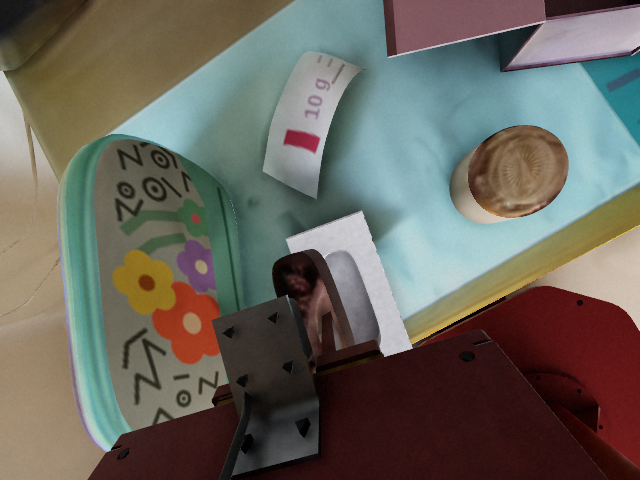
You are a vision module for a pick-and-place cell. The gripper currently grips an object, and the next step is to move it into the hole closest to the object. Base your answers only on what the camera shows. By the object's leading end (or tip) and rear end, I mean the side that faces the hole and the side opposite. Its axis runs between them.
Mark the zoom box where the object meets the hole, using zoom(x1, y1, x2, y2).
zoom(200, 200, 400, 400)
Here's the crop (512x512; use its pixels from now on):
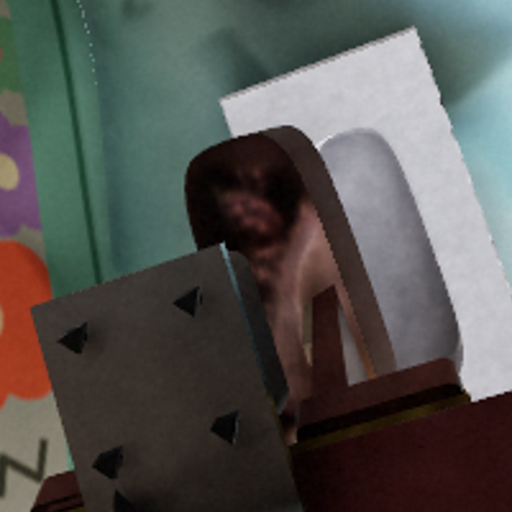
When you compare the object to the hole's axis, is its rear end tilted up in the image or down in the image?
down
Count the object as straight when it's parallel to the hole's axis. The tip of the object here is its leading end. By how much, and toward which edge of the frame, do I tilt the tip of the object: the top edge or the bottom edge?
1.7° toward the bottom edge
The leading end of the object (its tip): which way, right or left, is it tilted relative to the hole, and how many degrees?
Right, 1.6°
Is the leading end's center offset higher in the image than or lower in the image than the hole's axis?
higher
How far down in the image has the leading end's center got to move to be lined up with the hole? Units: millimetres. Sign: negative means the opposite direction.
2
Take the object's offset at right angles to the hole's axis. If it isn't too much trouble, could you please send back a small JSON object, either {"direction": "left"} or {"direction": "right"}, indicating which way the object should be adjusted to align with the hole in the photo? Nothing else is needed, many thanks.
{"direction": "right"}
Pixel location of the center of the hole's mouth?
(385, 259)
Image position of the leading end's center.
(312, 276)
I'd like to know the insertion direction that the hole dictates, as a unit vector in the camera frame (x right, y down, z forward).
[0.12, 0.01, 0.99]
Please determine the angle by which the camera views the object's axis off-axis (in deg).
15.8°
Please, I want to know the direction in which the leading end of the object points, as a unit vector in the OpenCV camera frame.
[0.15, -0.02, 0.99]
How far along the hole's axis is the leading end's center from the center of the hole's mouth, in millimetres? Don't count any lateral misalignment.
Hard to tell when looking along the axis: roughly 29 to 55 mm. A look from the side would help.
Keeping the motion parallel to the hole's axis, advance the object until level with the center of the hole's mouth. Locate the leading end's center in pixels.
(326, 252)
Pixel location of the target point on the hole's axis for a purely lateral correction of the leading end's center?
(381, 285)
